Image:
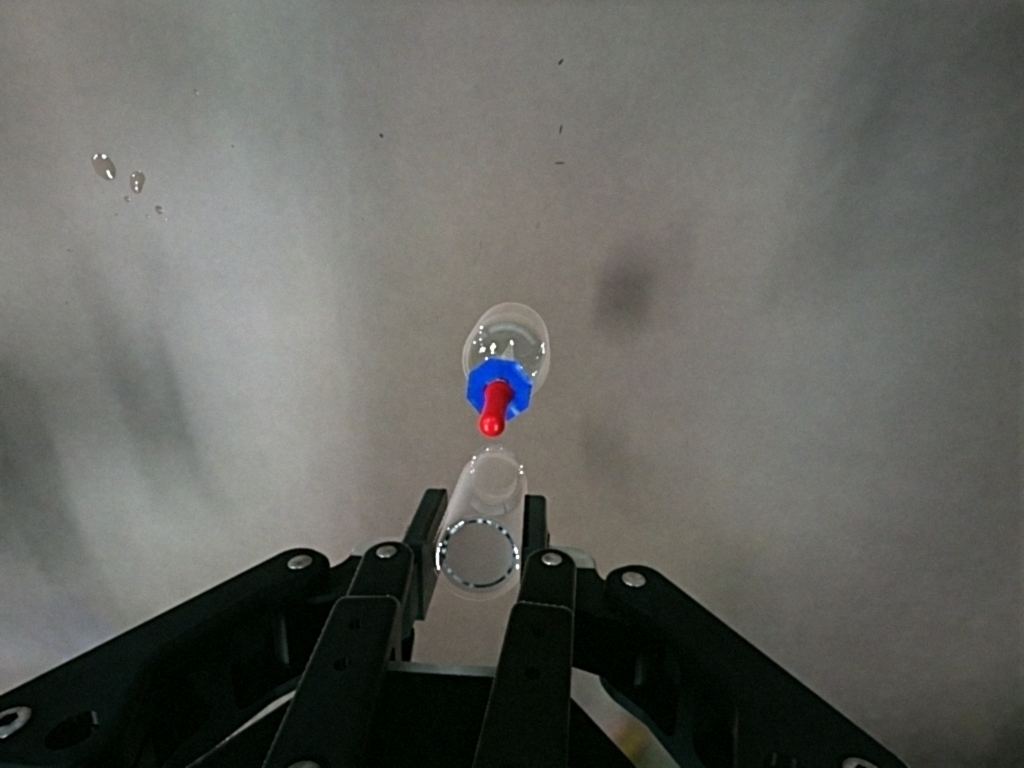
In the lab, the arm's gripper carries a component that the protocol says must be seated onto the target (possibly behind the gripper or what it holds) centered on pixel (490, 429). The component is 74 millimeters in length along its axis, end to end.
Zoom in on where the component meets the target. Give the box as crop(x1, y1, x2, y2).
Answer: crop(410, 380, 580, 550)
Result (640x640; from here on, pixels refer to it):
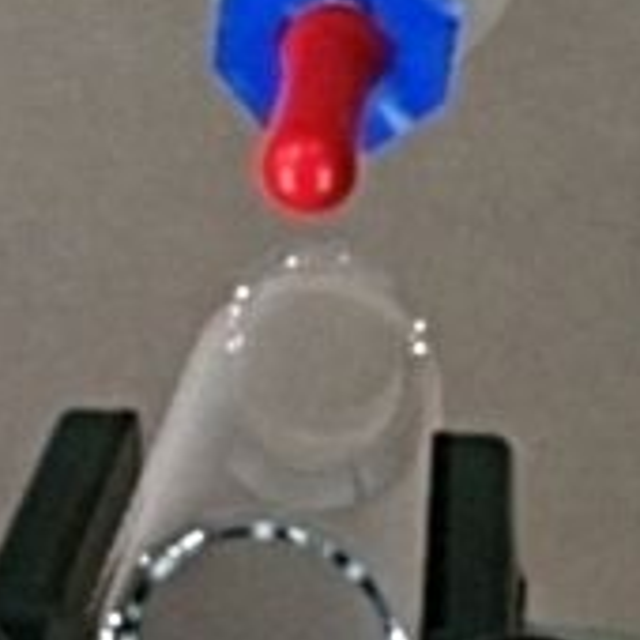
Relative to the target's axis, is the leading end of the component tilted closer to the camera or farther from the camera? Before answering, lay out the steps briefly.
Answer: If it were straight, the component would be seen about 33° from end-on
It's seen about 20° from end-on
Its rear end leans 33 - 20 = 13° closer to the camera, so its leading end points farther from the camera
Answer: farther
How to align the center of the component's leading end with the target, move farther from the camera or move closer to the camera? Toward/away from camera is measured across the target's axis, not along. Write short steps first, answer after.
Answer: Leading end at (325, 335), target at (304, 186)
Gap along the axis ≈ 26.7 mm
Pushed straight on, it lands at (346, 220)
Its miss has a component of 24.7 px farther from the camera
Scale that way ≈ 6.88 px/mm
Offset = 24.7 / 6.88 = 3.6 mm
Answer: closer
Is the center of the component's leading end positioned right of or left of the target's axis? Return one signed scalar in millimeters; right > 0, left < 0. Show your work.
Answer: Leading end at (325, 335), target at (304, 186)
Gap along the axis ≈ 26.7 mm
Pushed straight on, it lands at (346, 220)
Its miss has a component of 48.1 px right
Scale that way ≈ 7.84 px/mm
Offset = 48.1 / 7.84 = 6.1 mm
Answer: +6.1
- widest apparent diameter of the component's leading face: 204 px
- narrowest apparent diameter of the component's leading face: 193 px
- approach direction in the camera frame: [0.07, -0.39, 0.92]
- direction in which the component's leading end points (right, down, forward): [0.04, -0.17, 0.98]
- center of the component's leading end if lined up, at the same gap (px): (278, 298)
